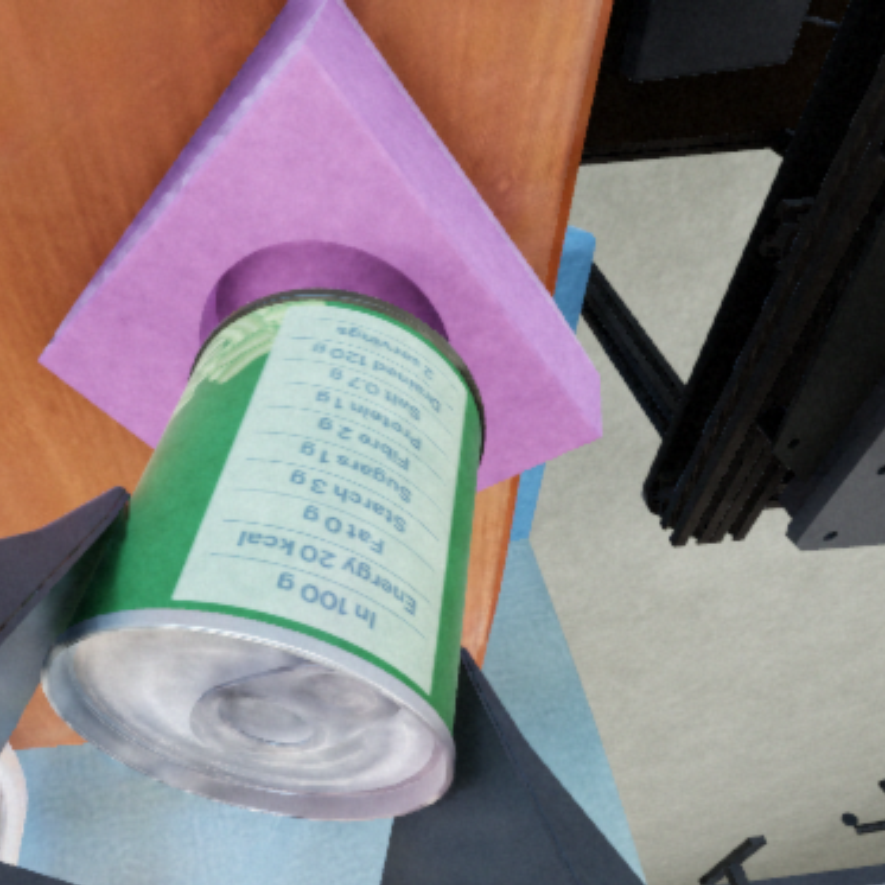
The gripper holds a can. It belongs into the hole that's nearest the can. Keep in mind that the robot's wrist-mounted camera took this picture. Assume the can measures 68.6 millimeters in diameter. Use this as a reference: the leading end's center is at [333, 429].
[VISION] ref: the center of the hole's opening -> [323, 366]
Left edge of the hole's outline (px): [199, 329]
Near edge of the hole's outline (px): [354, 247]
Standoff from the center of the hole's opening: 38.1 mm
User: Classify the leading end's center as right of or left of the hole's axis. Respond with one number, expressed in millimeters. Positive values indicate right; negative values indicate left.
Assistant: 6.8
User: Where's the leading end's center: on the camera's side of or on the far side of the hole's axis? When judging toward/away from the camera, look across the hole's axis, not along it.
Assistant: Camera's side
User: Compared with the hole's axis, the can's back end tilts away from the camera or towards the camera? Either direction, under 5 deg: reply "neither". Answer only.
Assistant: neither
